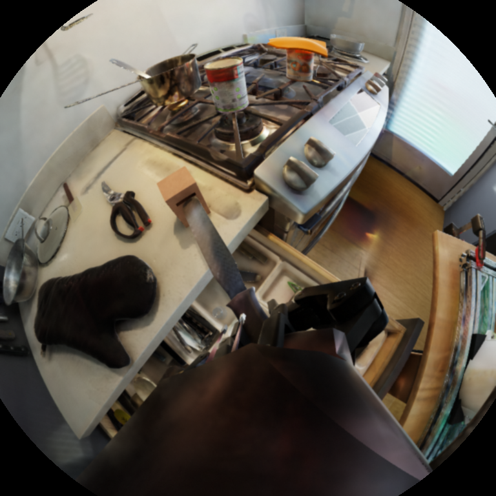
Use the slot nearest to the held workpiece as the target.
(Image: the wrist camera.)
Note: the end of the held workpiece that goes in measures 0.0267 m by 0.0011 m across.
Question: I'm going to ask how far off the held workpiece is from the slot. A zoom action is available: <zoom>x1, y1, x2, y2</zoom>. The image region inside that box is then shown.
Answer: <zoom>130, 160, 230, 260</zoom>
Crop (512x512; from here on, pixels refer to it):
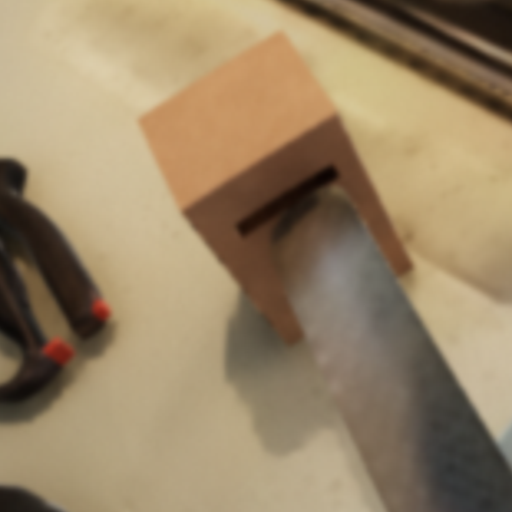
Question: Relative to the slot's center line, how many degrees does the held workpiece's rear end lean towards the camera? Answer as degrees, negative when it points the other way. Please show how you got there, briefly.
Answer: If it were straight, the held workpiece would be seen about 49° from end-on
It's seen about 39° from end-on
Its rear end leans 49 - 39 = 10° nearer to the camera, so its leading end points further from the camera
Answer: 10
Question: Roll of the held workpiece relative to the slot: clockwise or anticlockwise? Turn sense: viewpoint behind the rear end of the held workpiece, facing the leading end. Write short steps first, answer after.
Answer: Across its leading end, its midline runs from (275, 222) to (317, 186)
Matched to the slot, that would run from (272, 218) to (320, 190)
So it's rolled about 13° anticlockwise
Answer: Anticlockwise
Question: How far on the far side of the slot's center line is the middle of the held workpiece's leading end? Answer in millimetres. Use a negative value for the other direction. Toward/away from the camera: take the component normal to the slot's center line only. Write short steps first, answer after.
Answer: Leading end at (296, 204), slot at (286, 200)
Gap along the axis ≈ 1.7 mm
Pushed straight in, it lands at (293, 200)
Its miss has a component of 3.8 px further from the camera
Scale that way ≈ 2.42 px/mm
Offset = 3.8 / 2.42 = 1.6 mm
Answer: 1.6
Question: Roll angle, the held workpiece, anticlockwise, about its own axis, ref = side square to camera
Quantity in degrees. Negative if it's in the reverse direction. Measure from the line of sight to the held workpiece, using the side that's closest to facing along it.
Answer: 16
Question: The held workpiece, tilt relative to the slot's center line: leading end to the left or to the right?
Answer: Right
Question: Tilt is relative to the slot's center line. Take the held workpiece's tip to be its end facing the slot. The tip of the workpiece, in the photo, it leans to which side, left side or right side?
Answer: right
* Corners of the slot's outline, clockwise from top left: (231, 226), (333, 162), (340, 175), (241, 238)
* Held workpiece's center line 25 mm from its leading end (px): (324, 258)
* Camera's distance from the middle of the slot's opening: 28.1 cm
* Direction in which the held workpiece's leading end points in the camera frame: [-0.49, -0.71, 0.51]
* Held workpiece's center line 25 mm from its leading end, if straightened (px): (333, 266)
